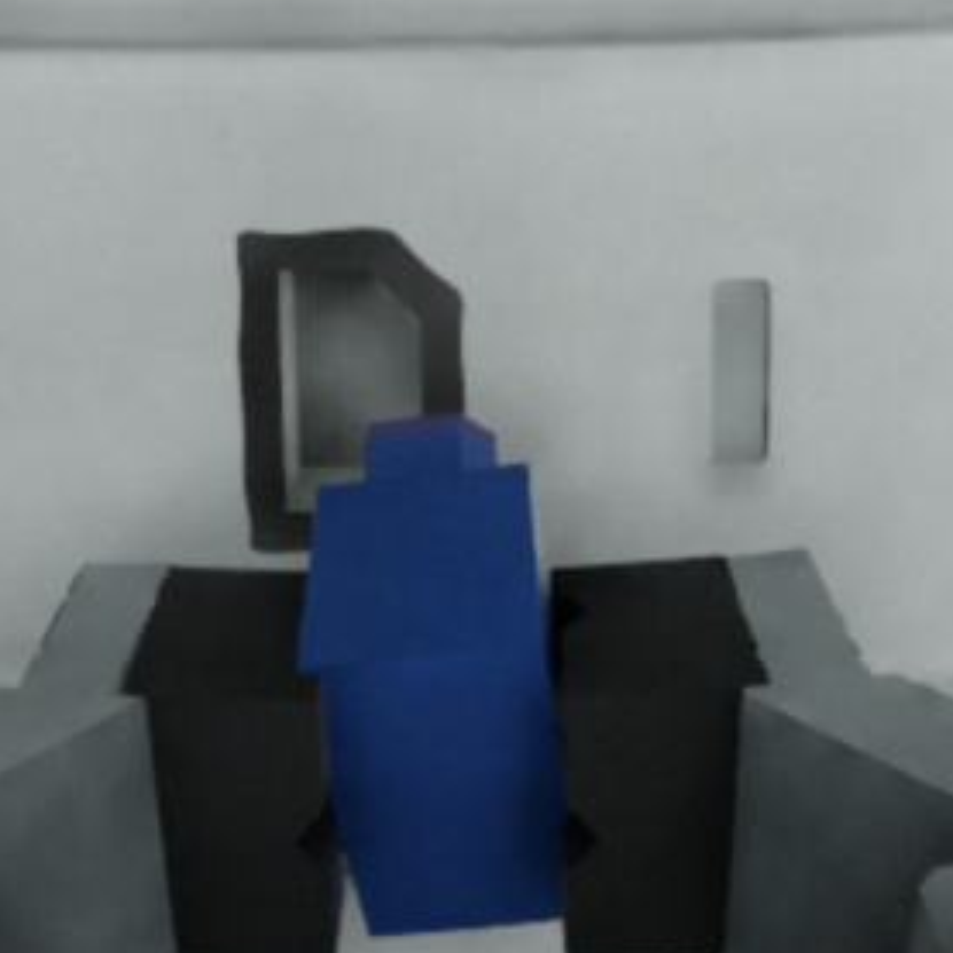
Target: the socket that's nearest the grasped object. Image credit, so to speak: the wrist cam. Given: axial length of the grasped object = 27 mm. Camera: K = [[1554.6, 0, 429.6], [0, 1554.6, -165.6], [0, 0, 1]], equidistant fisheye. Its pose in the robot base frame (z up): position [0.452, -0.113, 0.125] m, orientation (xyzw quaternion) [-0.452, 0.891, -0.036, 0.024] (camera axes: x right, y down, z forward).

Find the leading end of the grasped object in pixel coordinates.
x=448, y=521
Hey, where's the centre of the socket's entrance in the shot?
x=351, y=395
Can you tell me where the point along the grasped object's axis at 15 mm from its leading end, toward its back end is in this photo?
x=448, y=664
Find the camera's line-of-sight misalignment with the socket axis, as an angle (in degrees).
16 deg
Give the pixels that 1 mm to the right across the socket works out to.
14.2
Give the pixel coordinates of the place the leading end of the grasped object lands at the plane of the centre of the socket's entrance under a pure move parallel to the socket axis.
x=448, y=478
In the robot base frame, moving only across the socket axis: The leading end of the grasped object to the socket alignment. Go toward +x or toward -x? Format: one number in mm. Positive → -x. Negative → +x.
-9
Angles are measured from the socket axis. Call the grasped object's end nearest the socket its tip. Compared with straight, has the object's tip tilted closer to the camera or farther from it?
Closer to the camera.
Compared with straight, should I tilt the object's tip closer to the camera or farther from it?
Farther from the camera.
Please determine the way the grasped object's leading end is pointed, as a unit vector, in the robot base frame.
[0.20, -0.15, -0.97]
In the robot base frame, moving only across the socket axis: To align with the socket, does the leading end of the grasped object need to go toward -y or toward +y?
+y
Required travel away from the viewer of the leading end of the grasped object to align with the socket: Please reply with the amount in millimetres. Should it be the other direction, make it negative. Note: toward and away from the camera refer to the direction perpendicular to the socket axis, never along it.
-6
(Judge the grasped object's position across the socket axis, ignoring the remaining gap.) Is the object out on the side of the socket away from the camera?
Yes
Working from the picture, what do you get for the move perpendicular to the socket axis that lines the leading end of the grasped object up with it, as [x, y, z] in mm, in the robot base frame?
[9.1, 1.8, 0.0]
